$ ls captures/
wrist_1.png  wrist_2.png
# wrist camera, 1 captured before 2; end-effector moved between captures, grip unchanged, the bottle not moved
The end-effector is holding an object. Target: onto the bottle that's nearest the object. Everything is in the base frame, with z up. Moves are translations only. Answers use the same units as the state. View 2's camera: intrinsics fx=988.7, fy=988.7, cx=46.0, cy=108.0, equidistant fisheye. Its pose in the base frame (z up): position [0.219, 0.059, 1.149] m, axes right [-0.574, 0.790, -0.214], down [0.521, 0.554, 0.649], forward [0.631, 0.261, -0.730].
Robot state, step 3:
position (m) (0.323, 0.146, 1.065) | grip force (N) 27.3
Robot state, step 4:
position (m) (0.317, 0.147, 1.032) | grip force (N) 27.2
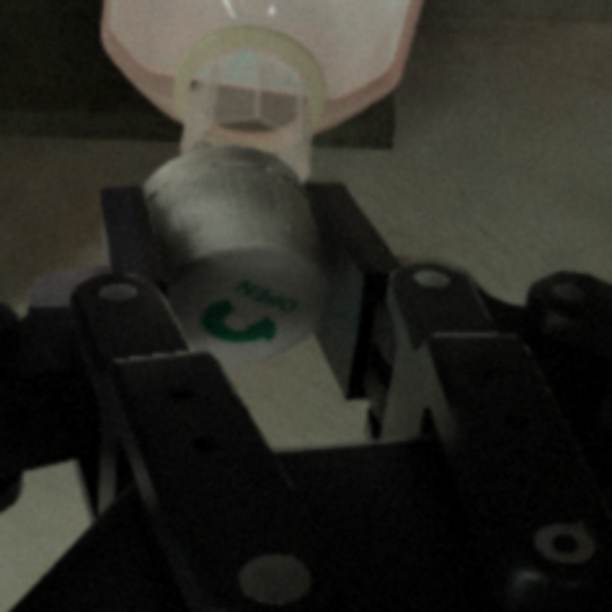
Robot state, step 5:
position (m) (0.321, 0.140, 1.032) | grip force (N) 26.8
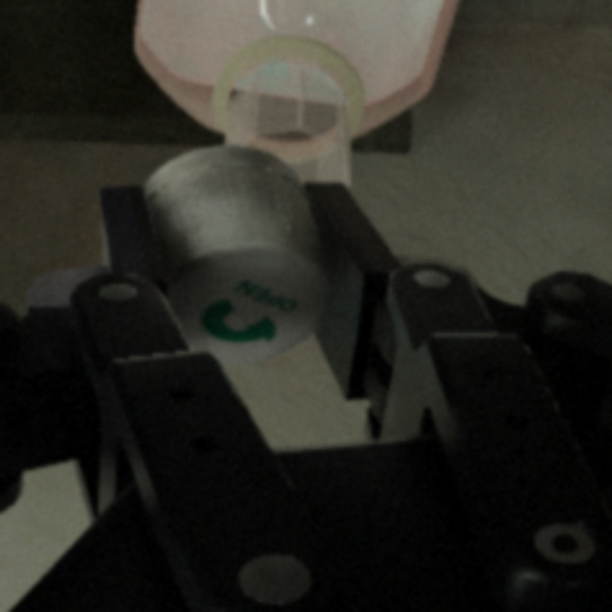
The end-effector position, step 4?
(0.317, 0.147, 1.032)
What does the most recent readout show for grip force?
26.8 N
